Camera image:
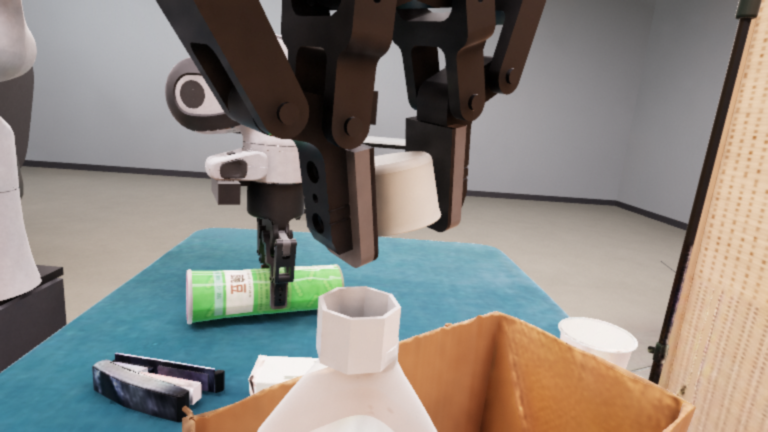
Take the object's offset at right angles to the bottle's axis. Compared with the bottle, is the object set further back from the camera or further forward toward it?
Further back
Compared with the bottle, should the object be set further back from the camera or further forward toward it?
Further forward
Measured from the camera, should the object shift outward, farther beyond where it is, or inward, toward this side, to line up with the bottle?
Inward
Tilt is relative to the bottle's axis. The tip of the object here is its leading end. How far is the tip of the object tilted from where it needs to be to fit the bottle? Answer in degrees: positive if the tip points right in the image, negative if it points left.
+14°
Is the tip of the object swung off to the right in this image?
Yes.
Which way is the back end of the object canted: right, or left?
It's canted left.
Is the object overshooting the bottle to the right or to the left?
right
